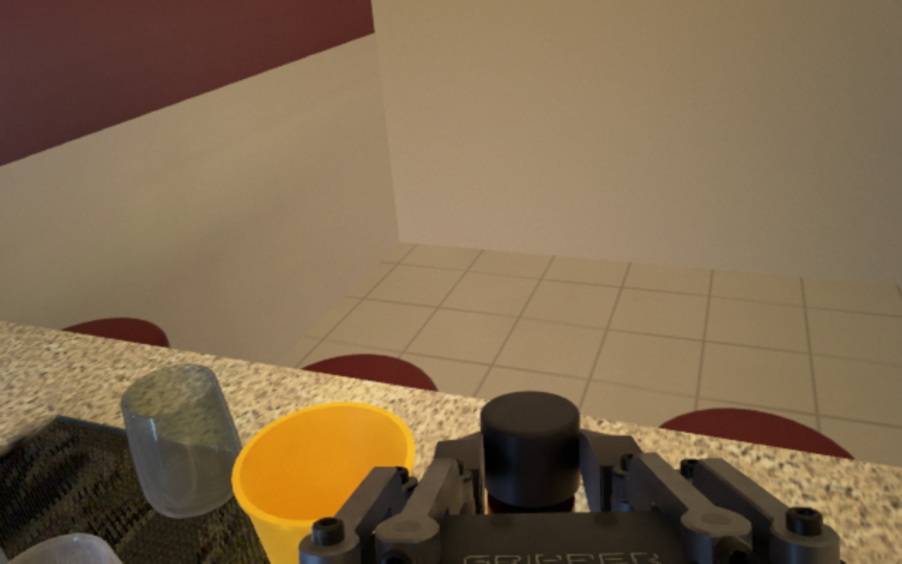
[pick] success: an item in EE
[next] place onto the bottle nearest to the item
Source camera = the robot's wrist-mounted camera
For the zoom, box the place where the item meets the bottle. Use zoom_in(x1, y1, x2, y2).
zoom_in(410, 374, 600, 564)
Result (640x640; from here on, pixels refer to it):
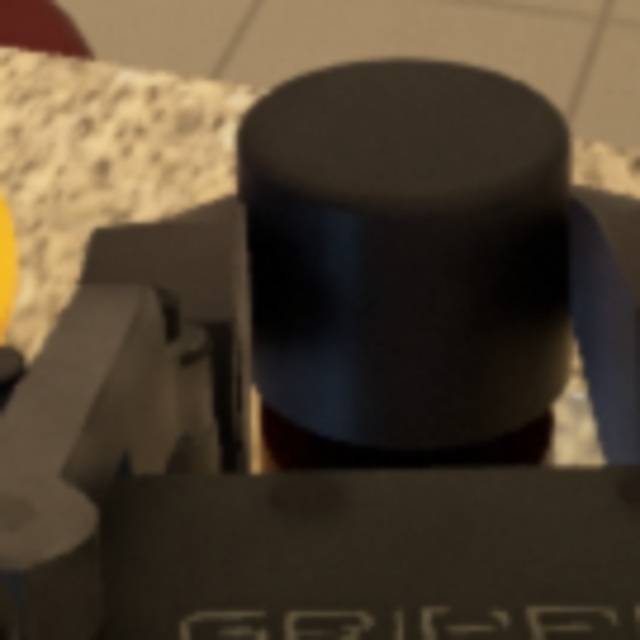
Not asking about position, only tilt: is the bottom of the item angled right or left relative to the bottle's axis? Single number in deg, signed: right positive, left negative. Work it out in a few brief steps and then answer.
Bottom at (407, 354)
20 mm back along its center line: (402, 163)
If it were straight, that would be at (403, 186)
The difference has a component of 0.1 px left
At about 10.97 px/mm, that's 0.1 / 10.97 = 0.0 mm
Its top leans asin(0.0 / 20) = 0° that way
Answer: 0
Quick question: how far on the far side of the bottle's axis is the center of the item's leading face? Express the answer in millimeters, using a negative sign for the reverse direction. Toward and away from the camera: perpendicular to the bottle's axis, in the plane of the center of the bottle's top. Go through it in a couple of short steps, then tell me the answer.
Bottom at (407, 354), bottle at (404, 403)
Gap along the axis ≈ 4.2 mm
Pushed straight on, it lands at (408, 387)
Its miss has a component of 15.1 px away from the camera
Scale that way ≈ 7.58 px/mm
Offset = 15.1 / 7.58 = 2.0 mm
Answer: 2.0
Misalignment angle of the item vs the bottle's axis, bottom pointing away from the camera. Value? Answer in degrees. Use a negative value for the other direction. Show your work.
Bottom at (407, 354)
20 mm back along its center line: (402, 163)
If it were straight, that would be at (403, 186)
The difference has a component of 26.9 px away from the camera
At about 6.97 px/mm, that's 26.9 / 6.97 = 3.9 mm
Its top leans asin(3.9 / 20) = 11° that way, so its bottom points toward the camera
Answer: -11
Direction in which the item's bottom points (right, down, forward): [0.05, 0.96, 0.27]
